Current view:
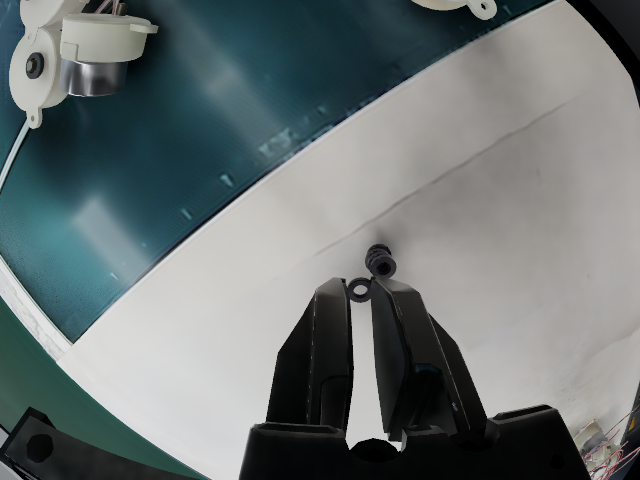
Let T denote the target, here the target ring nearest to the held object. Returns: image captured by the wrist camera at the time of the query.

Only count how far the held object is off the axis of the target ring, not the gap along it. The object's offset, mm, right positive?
-9.6 mm
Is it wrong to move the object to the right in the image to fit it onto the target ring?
No
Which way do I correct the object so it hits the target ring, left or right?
right
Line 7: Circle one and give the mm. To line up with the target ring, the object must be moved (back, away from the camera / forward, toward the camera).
Forward, toward the camera, 2.5 mm
